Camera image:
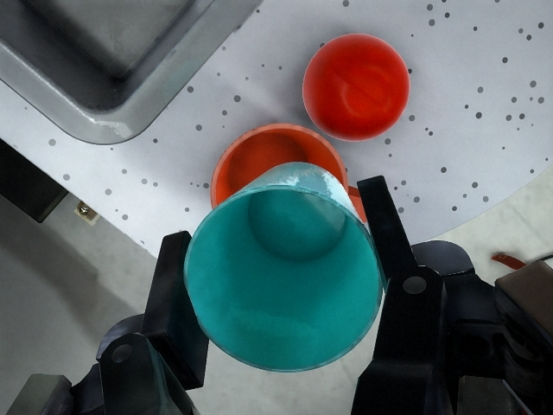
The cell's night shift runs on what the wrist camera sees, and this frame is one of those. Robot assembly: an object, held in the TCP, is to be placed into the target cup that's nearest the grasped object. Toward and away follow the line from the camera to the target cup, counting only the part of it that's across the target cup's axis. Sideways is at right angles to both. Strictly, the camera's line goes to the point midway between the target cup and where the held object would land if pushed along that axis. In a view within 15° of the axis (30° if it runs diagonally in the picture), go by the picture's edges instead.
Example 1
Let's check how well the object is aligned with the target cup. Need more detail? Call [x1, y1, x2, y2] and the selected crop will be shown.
[160, 0, 500, 340]
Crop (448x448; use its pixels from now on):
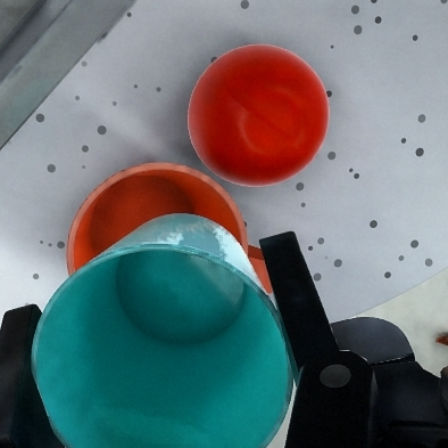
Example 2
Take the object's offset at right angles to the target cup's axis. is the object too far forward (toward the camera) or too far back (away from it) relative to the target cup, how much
too far forward, 2 mm
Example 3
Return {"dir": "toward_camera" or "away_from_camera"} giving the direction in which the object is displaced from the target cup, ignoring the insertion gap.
{"dir": "toward_camera"}
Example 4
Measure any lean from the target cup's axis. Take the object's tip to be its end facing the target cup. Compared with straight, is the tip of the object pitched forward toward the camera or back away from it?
The tip is pitched back away from the camera.
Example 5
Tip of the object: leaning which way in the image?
Right
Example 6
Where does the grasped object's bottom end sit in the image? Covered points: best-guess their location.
x=181, y=280
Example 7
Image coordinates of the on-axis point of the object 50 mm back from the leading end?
x=167, y=344
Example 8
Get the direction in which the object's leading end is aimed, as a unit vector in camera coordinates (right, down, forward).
[0.09, -0.25, 0.96]
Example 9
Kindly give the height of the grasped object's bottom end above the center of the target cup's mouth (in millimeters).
37 mm
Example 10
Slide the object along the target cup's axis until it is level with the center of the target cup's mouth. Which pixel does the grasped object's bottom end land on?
x=161, y=246
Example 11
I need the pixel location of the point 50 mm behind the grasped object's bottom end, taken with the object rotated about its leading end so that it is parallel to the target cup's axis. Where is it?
x=223, y=350
